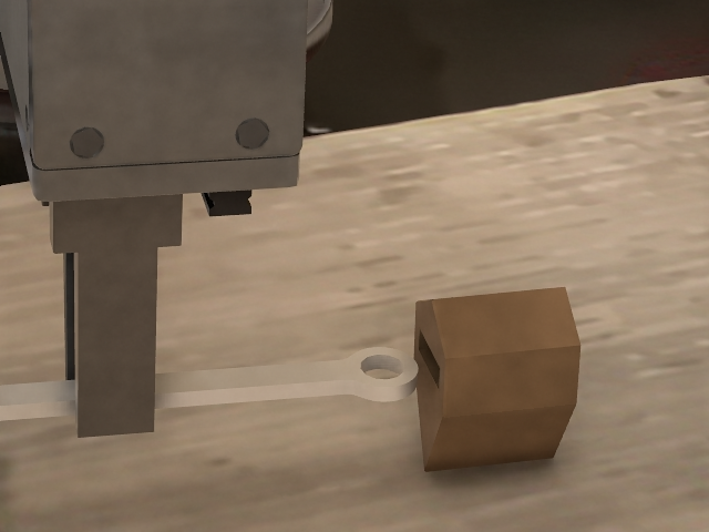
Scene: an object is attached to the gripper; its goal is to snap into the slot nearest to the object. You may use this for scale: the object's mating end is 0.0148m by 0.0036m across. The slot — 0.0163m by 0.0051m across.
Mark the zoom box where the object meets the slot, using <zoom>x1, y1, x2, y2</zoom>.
<zoom>170, 132, 570, 532</zoom>
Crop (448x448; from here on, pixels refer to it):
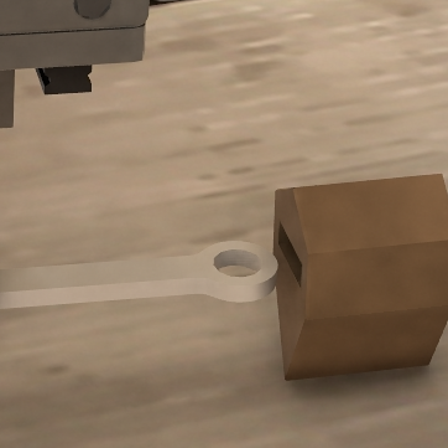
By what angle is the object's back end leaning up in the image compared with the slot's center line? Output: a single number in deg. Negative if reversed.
+1
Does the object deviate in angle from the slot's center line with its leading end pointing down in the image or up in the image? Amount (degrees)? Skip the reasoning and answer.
Down, 1°
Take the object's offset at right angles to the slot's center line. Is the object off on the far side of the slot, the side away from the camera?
Yes
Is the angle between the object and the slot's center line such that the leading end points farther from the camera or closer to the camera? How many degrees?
0°
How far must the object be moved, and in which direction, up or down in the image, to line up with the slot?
2.3 mm up
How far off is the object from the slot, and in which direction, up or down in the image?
2.3 mm down
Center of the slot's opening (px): (290, 253)
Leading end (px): (276, 268)
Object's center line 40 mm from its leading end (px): (62, 285)
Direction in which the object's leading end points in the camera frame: [0.98, -0.07, 0.21]
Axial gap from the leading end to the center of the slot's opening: 2.1 mm
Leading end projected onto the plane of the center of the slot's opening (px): (287, 267)
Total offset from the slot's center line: 3.9 mm
